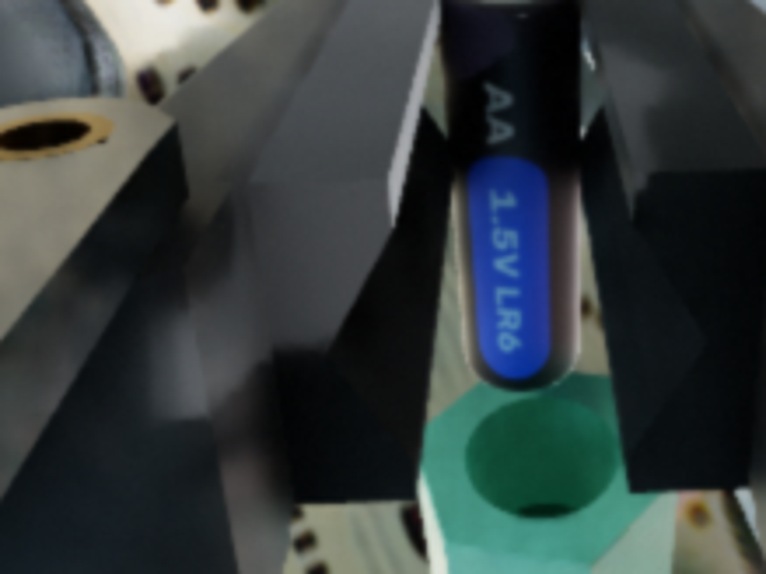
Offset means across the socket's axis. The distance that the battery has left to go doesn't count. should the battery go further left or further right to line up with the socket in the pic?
further right
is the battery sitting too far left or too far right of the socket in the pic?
too far left
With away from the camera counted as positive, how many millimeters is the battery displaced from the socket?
9.3 mm
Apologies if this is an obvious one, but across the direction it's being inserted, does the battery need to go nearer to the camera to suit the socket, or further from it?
nearer
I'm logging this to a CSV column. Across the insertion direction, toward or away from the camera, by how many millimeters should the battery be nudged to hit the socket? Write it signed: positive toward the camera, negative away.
9.3
